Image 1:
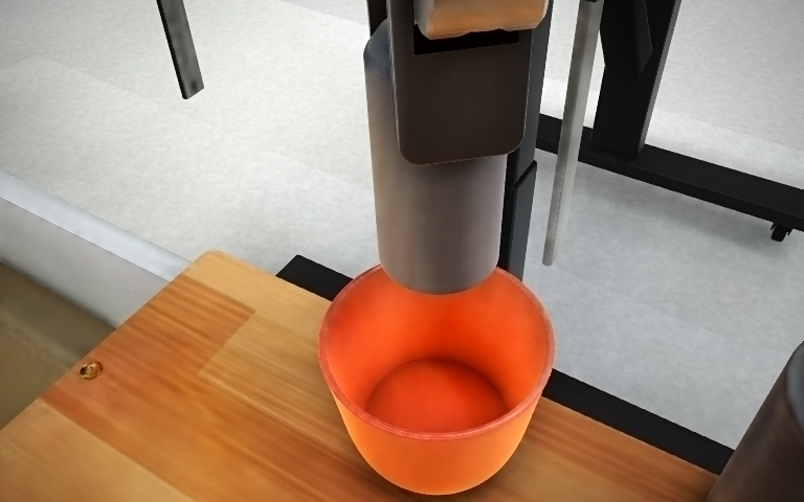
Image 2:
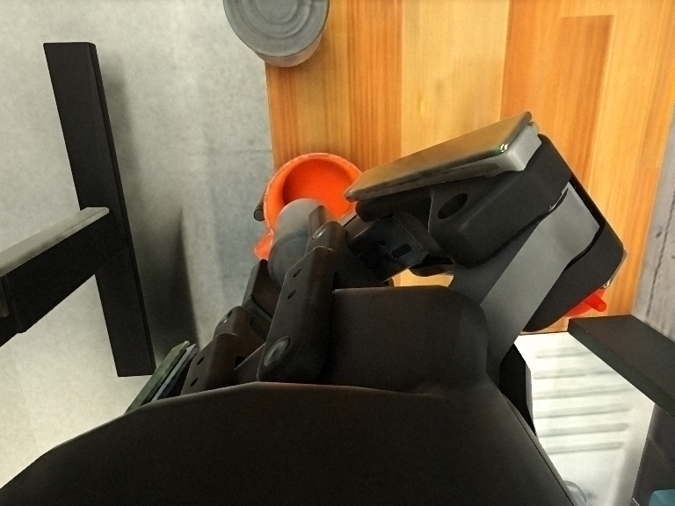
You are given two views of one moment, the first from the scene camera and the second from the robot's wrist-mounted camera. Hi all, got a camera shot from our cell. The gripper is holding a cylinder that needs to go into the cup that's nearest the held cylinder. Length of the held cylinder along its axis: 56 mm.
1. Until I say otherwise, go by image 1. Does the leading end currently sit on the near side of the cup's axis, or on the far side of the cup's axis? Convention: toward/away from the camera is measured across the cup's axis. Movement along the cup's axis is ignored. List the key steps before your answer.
Image 1: leading end at (438, 252), cup at (435, 334)
Image 2: leading end at (305, 226), cup at (319, 209)
Let g be the gap along the axis, d the offset away from image 1's camera, and s the offset to the right in image 1
s ≈ 0.7 mm
In image 1 it looks 19.0 mm out along the axis: 0.62 g + 0.78 d = 19.0
In image 2 it looks -7.7 mm across the axis (right is positive): -0.91 d - 0.4 s = -7.7
Solving: g = 20.4 mm, d = 8.2 mm
Answer: Far side

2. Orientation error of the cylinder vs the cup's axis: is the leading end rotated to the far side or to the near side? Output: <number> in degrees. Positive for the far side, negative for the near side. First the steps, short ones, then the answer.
If it were straight, the cylinder would be seen about 45° from end-on
It's seen about 46° from end-on
Its back end leans 46 - 45 = 1° to the far side, so its leading end points to the near side
Answer: -1

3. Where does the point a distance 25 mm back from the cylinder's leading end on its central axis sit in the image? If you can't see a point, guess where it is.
(438, 166)

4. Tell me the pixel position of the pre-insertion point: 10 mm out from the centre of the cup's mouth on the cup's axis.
(435, 307)

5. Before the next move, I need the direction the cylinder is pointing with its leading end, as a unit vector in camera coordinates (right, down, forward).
[0.04, 0.72, 0.69]

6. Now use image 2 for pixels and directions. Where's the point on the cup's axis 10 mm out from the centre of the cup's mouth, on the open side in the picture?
(319, 213)

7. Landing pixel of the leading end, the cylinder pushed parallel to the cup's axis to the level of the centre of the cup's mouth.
(305, 216)

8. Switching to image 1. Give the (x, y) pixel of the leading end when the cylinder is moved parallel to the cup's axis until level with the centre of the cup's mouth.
(438, 309)

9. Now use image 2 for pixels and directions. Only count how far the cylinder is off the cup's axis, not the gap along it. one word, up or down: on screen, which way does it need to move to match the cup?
up
